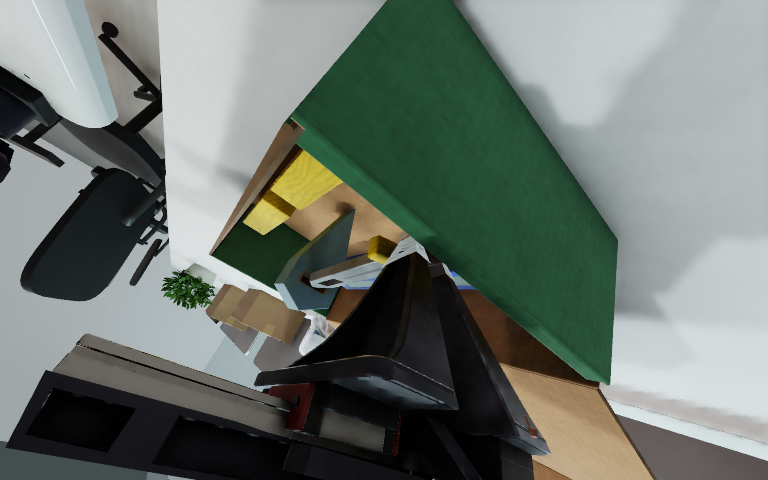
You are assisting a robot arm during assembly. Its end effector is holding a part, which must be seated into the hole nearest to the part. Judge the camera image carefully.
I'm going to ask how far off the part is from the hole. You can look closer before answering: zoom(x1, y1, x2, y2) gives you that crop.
zoom(280, 230, 390, 340)
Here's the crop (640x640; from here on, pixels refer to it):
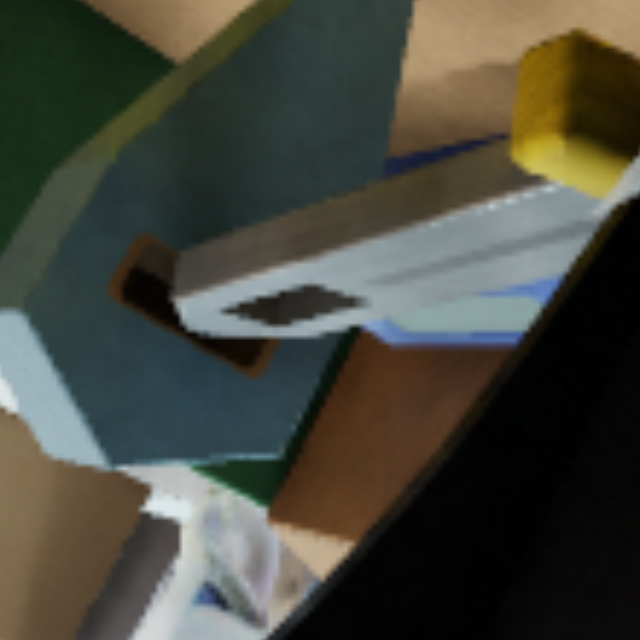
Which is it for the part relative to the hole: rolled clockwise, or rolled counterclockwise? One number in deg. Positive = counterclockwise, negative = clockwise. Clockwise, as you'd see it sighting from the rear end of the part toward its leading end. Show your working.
Across its leading end, its midline runs from (196, 332) to (206, 281)
Matched to the hole, that would run from (190, 330) to (212, 283)
So it's rolled about 15° counterclockwise
So: 15
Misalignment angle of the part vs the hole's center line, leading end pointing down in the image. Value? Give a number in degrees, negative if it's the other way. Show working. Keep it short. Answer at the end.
Leading end at (201, 306)
50 mm back along its center line: (429, 240)
If it were straight, that would be at (368, 300)
The difference has a component of 59.2 px up in the image
At about 9.3 px/mm, that's 59.2 / 9.3 = 6.4 mm
Its rear end leans asin(6.4 / 50) = 7° that way, so its leading end points down in the image
So: 7
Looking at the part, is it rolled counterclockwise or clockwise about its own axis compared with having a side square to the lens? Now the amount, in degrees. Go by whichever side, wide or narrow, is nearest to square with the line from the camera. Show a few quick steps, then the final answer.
Across its leading end, its midline runs from (196, 332) to (206, 281)
Square to the camera, that would run from (208, 332) to (194, 280)
So it's rolled about 29° clockwise
So: 29 deg clockwise
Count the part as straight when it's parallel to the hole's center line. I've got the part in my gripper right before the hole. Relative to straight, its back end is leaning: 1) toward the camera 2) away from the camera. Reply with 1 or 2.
2
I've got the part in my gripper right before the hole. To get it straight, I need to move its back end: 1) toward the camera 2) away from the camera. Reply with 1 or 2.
1
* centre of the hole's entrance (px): (200, 307)
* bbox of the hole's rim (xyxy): [115, 239, 279, 372]
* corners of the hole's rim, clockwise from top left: (148, 239), (279, 318), (250, 372), (115, 295)
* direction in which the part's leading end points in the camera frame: [-0.67, 0.25, 0.69]
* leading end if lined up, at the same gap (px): (204, 306)
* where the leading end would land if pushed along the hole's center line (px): (196, 306)
